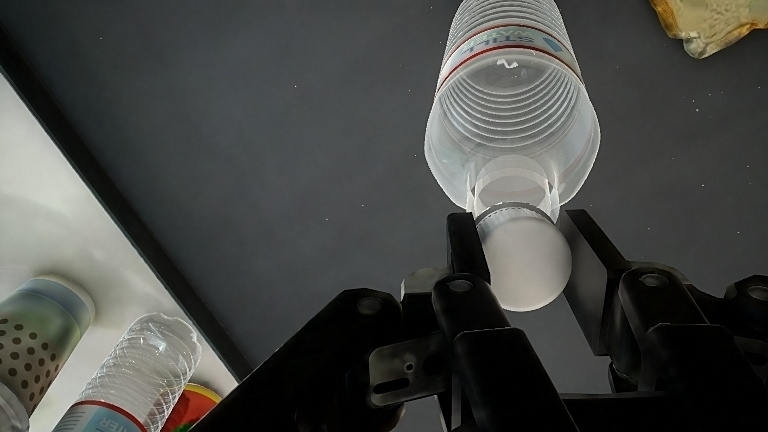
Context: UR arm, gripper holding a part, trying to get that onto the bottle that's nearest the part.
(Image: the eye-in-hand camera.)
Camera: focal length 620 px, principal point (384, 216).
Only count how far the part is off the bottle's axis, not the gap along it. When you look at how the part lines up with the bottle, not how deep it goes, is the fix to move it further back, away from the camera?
No
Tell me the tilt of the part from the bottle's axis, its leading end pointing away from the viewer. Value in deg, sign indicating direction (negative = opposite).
18
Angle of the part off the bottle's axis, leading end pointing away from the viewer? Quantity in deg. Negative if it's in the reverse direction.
18
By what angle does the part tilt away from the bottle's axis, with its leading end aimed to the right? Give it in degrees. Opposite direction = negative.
-10
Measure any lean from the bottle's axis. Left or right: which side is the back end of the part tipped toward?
Right
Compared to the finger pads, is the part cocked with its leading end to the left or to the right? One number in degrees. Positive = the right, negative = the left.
0
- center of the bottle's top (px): (512, 208)
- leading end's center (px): (511, 248)
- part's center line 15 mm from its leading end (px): (522, 264)
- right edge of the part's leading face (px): (560, 245)
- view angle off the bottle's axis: 31°
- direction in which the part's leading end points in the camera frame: [0.01, -0.21, 0.98]
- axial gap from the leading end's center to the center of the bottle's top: 13.7 mm
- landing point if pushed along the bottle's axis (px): (510, 222)
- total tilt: 21°
